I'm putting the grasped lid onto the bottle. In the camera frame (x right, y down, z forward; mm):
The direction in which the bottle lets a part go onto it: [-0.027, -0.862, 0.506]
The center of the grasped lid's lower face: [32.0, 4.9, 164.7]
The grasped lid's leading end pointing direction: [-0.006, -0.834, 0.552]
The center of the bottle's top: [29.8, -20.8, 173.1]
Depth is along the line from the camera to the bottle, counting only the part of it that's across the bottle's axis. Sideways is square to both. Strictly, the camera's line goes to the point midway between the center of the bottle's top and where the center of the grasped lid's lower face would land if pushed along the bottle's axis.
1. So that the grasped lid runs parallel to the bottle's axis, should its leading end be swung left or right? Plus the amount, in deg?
left, 1°
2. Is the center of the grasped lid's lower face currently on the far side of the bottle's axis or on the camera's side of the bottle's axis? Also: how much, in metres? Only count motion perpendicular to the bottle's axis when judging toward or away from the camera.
far side, 0.006 m
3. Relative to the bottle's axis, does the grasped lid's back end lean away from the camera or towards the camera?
towards
